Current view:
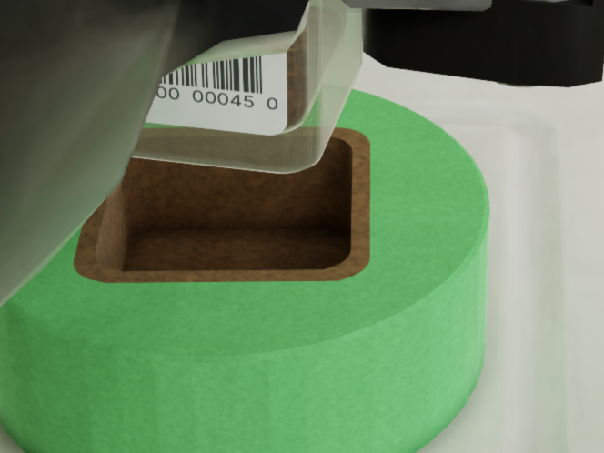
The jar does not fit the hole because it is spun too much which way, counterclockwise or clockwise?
clockwise
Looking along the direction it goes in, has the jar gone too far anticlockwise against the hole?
No
